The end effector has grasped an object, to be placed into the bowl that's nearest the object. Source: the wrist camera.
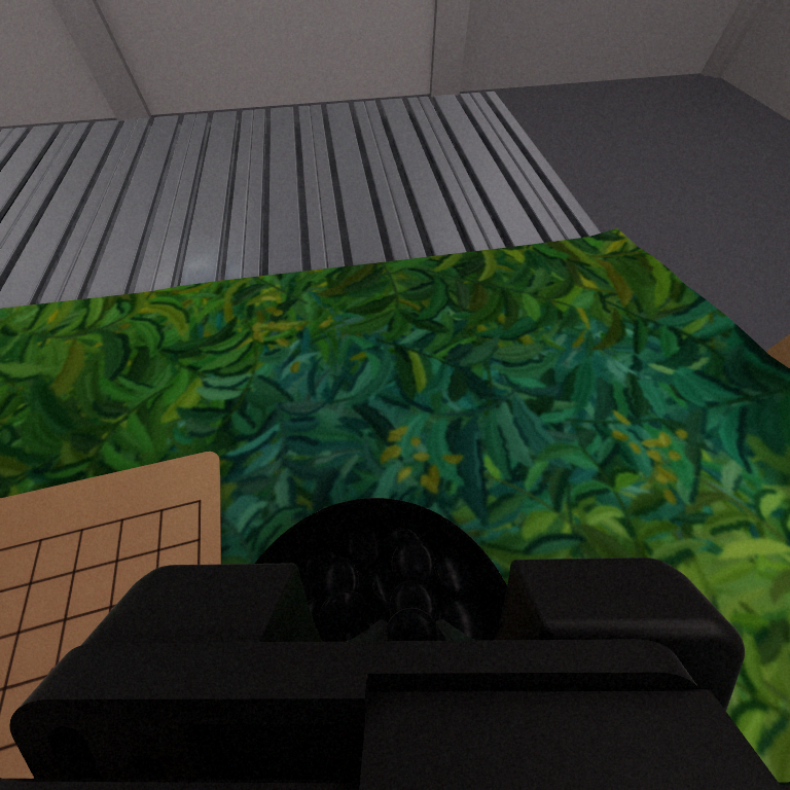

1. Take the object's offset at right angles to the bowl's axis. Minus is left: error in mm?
16.3 mm
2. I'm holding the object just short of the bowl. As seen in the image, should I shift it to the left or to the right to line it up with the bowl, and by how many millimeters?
To the left, 16.3 mm
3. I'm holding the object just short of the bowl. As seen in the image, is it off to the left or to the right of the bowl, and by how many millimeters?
To the right, 16.3 mm
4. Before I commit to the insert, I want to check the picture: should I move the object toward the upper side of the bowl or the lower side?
Move it toward the lower side in the picture.
